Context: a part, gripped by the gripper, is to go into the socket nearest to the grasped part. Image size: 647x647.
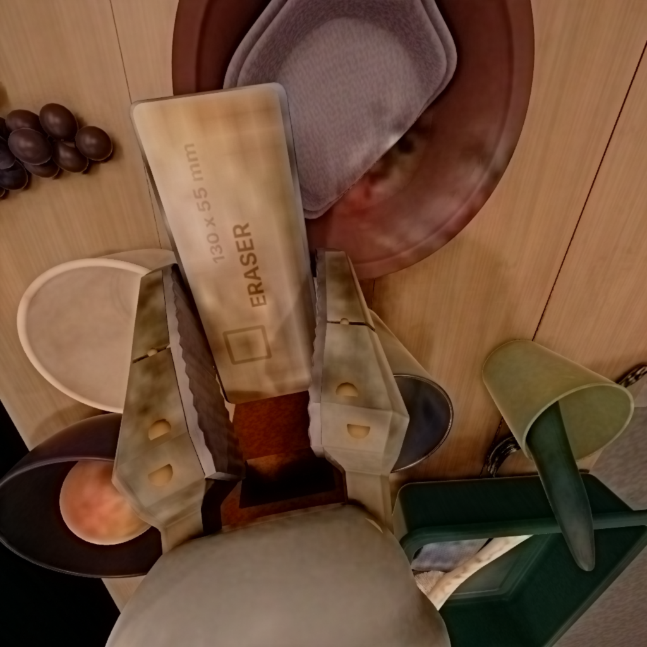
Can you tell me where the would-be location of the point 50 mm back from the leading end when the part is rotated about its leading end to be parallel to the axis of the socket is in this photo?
(258, 298)

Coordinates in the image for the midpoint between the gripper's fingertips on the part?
(253, 268)

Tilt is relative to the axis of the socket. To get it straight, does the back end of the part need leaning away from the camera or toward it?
Toward the camera

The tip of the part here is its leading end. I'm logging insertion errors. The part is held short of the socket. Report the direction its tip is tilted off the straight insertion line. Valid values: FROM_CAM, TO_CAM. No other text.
TO_CAM

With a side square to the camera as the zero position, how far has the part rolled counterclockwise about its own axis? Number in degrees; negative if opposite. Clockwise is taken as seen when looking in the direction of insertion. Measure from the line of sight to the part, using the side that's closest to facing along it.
-7

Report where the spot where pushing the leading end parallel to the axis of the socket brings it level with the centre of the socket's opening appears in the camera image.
(303, 464)

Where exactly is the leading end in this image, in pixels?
(280, 380)

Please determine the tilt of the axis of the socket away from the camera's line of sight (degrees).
39°

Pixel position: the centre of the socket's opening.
(287, 473)

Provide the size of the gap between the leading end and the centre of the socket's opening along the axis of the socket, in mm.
71.6 mm

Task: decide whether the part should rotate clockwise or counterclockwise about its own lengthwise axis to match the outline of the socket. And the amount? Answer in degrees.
clockwise, 1°

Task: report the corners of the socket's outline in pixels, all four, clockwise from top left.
(244, 460), (328, 443), (335, 489), (238, 509)

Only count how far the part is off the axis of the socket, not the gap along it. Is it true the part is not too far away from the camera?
No

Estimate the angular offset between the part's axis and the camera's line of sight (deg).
58°

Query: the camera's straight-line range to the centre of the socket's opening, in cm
23.2 cm

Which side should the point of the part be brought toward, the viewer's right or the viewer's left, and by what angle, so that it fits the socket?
The viewer's right, 2°

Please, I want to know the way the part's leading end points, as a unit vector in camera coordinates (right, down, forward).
[0.14, 0.91, 0.40]

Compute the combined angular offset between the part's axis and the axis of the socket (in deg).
5°
